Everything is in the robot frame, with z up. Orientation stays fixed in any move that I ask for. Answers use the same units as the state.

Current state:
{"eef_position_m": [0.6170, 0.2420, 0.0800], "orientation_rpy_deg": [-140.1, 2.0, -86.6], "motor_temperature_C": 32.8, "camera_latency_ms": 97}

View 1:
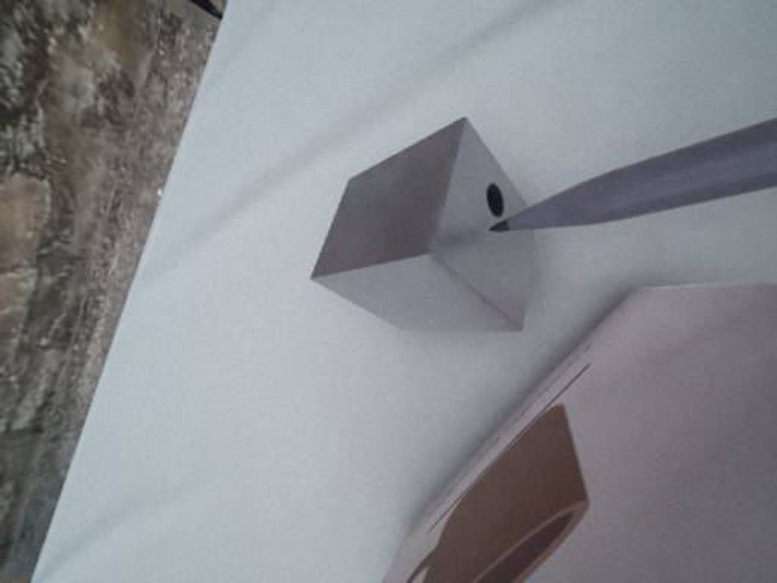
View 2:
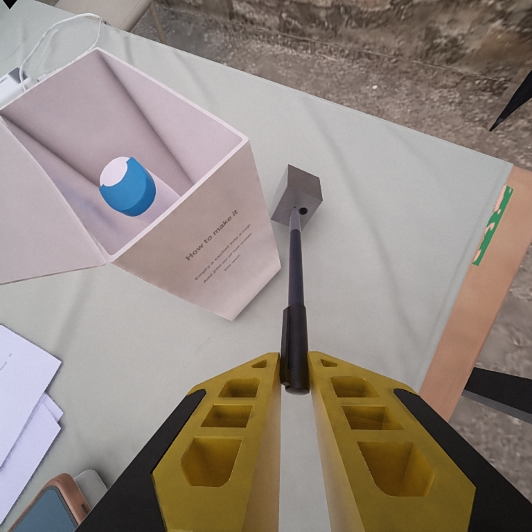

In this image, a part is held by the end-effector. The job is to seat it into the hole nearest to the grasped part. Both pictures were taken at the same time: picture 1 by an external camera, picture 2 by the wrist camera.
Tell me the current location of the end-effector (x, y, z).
[0.6170, 0.2420, 0.0800]
